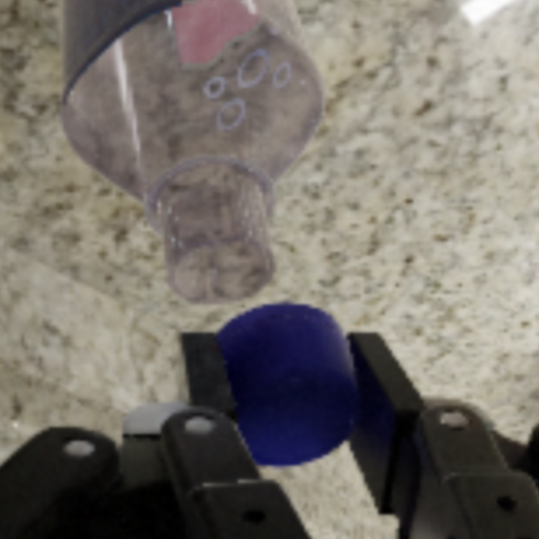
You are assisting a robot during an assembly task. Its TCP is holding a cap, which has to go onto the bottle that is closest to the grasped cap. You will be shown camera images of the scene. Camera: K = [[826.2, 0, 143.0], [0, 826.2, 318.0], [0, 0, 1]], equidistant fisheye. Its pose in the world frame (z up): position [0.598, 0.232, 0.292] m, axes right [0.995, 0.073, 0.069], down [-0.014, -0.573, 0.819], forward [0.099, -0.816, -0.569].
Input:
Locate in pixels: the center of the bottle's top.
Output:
(221, 272)

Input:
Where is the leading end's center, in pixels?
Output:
(277, 356)

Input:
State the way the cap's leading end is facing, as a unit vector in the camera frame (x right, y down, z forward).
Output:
[-0.01, -0.67, 0.75]

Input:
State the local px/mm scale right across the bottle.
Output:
4.4

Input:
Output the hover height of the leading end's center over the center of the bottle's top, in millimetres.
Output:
25

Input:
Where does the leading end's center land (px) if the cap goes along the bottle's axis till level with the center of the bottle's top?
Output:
(259, 260)

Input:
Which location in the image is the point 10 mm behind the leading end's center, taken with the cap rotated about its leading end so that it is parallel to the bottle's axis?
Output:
(284, 397)

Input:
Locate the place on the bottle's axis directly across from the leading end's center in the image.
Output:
(236, 367)

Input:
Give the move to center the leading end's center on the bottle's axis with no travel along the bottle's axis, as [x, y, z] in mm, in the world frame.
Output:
[-8.0, -4.2, 0.0]

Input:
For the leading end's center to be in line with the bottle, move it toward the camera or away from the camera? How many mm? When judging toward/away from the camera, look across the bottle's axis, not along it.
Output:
2 mm away

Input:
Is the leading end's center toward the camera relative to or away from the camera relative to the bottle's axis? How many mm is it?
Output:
2 mm toward

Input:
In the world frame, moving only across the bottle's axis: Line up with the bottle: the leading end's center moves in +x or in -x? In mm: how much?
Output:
8 mm -x

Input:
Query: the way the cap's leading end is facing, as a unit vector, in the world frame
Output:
[0.07, -0.23, -0.97]

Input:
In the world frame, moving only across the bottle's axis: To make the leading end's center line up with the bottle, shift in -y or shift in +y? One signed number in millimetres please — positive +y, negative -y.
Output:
-4

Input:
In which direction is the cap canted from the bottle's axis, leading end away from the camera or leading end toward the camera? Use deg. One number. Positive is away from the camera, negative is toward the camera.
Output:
14

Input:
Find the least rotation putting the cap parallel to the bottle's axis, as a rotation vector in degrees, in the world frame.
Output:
[13, 4, 0]
